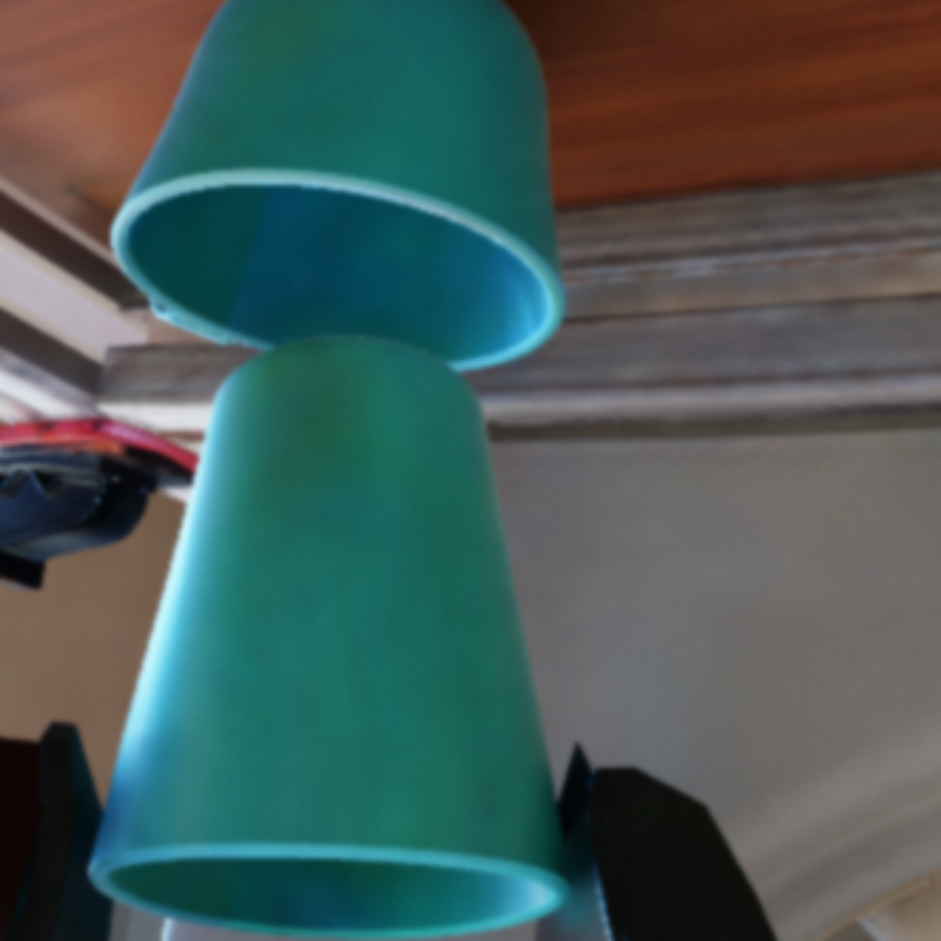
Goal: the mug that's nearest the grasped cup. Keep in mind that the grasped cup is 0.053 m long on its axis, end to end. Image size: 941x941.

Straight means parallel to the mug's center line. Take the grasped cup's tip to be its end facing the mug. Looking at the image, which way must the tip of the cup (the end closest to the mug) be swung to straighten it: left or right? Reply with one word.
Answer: right
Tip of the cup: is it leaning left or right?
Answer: Left.
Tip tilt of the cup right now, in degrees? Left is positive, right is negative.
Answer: +6°
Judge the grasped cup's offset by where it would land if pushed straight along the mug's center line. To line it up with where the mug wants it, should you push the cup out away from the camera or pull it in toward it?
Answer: Push out
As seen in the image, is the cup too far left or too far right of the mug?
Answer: Too far right
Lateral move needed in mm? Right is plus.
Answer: -4.1 mm
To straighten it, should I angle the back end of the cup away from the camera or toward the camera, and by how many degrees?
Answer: Away from the camera, 20 degrees
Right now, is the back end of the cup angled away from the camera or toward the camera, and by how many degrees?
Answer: Toward the camera, 20 degrees
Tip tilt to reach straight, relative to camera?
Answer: 20° toward the camera.
